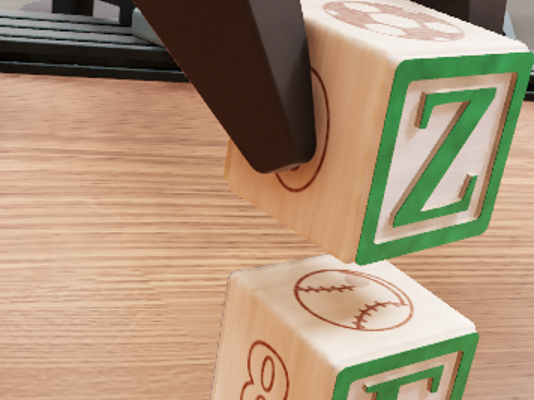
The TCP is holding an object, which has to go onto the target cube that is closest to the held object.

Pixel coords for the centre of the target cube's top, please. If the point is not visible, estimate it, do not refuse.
(354, 297)
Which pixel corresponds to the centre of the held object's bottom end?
(354, 211)
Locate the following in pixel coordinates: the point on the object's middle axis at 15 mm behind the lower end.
(373, 118)
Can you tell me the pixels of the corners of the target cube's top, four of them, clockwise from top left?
(225, 270), (368, 243), (485, 325), (336, 367)
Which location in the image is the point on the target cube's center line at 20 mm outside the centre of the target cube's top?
(377, 182)
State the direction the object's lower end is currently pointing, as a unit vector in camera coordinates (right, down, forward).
[-0.18, 0.88, 0.44]
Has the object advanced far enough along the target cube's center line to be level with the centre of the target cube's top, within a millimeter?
no
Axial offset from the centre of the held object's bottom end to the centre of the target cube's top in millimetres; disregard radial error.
14.0 mm
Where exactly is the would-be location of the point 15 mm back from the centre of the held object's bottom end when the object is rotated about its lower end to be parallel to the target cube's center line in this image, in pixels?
(372, 118)
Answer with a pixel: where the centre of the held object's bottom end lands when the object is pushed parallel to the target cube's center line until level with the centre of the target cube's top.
(339, 289)
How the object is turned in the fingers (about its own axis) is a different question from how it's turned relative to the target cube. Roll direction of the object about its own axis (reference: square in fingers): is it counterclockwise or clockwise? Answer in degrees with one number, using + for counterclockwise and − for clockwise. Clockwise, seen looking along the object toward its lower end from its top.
+5
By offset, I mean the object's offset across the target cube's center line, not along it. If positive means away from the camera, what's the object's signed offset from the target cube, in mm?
+1.7 mm
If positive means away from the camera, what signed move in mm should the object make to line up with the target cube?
-1.7 mm
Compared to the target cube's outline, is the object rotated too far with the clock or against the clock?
against
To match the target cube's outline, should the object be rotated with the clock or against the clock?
with
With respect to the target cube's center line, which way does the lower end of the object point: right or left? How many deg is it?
1° left
